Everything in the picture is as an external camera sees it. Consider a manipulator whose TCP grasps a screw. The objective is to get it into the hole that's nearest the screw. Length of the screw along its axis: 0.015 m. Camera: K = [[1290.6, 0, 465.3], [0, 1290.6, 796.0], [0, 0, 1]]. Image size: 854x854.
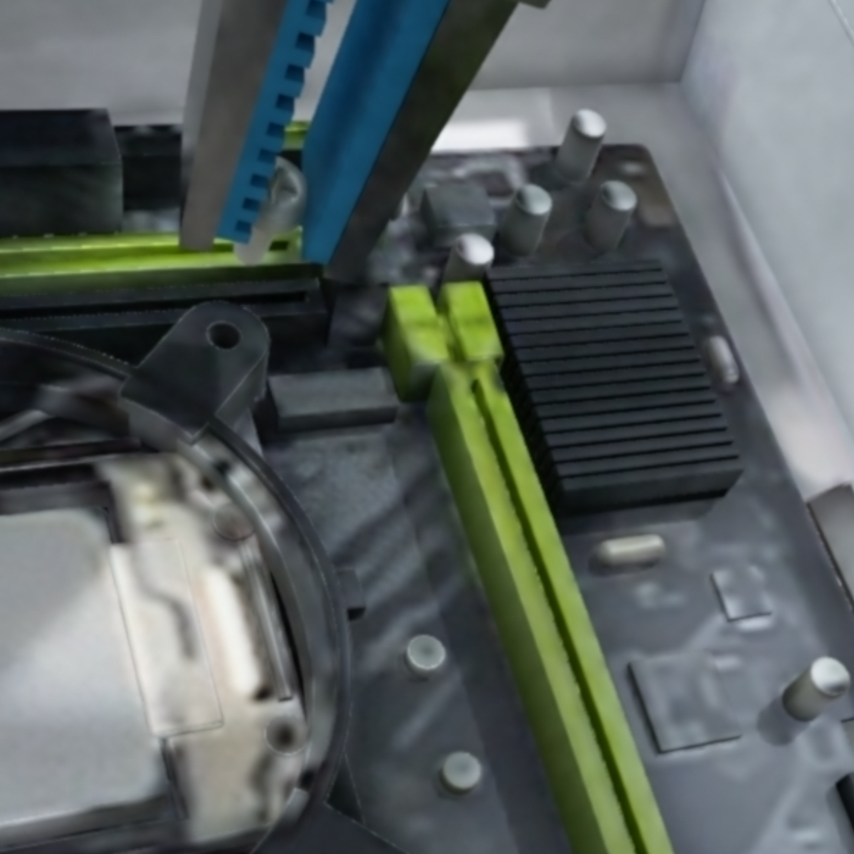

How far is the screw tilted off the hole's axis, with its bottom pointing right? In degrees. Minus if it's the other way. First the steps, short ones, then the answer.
Bottom at (248, 252)
10 mm back along its center line: (266, 209)
If it were straight, that would be at (255, 188)
The difference has a component of 12.7 px right
At about 8.75 px/mm, that's 12.7 / 8.75 = 1.5 mm
Its top leans asin(1.5 / 10) = 9° that way, so its bottom points left
Final answer: -9

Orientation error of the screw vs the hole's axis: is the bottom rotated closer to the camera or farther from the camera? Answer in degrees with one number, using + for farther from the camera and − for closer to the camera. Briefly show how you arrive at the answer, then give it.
Bottom at (248, 252)
10 mm back along its center line: (266, 209)
If it were straight, that would be at (255, 188)
The difference has a component of 16.2 px closer to the camera
At about 6.44 px/mm, that's 16.2 / 6.44 = 2.5 mm
Its top leans asin(2.5 / 10) = 14° that way, so its bottom points farther from the camera
Final answer: 14

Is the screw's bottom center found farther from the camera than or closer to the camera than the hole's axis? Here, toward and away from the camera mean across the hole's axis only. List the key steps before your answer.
Bottom at (248, 252), hole at (224, 335)
Gap along the axis ≈ 12.7 mm
Pushed straight in, it lands at (241, 323)
Its miss has a component of 14.7 px farther from the camera
Scale that way ≈ 5.98 px/mm
Offset = 14.7 / 5.98 = 2.5 mm
Final answer: farther

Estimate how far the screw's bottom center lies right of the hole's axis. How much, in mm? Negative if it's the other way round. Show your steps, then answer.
Bottom at (248, 252), hole at (224, 335)
Gap along the axis ≈ 12.7 mm
Pushed straight in, it lands at (241, 323)
Its miss has a component of 15.5 px right
Scale that way ≈ 7.74 px/mm
Offset = 15.5 / 7.74 = 2.0 mm
Final answer: 2.0
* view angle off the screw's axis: 31°
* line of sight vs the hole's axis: 41°
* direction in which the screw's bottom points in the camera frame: [-0.36, 0.10, 0.93]
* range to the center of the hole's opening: 18.4 cm
